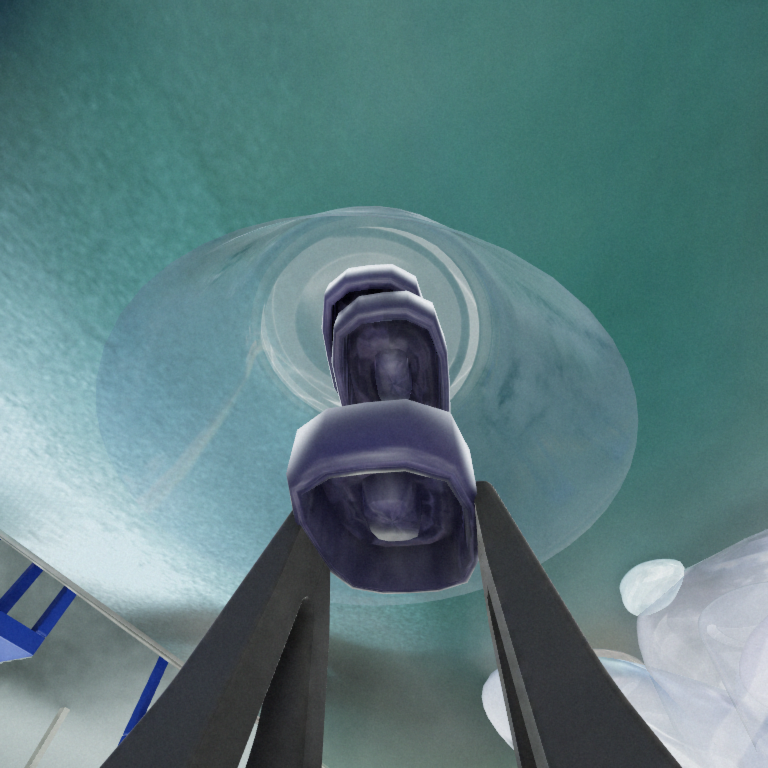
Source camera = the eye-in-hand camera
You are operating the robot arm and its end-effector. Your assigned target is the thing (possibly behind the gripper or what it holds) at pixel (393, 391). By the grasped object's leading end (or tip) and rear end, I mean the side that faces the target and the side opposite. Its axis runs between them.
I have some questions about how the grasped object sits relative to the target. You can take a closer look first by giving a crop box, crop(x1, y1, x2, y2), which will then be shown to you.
crop(230, 220, 650, 640)
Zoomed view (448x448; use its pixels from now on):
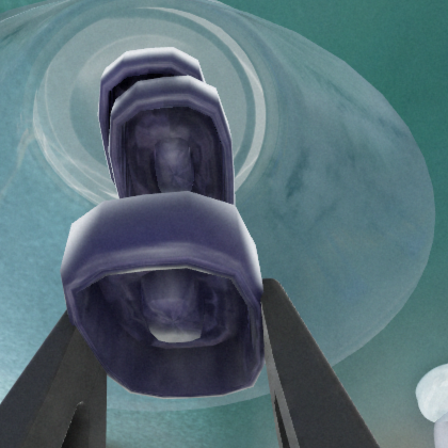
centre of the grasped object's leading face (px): [173, 278]
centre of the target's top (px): [173, 182]
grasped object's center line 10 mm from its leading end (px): [173, 327]
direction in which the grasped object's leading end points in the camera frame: [0.02, -0.66, 0.75]
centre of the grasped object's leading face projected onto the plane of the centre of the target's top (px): [175, 184]
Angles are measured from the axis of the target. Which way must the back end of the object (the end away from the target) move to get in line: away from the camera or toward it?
Toward it
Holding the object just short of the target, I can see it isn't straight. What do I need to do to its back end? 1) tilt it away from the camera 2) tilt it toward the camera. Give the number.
2
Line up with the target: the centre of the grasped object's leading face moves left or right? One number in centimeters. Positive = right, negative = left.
-0.05
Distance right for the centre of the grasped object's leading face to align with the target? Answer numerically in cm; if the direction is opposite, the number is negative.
-0.05
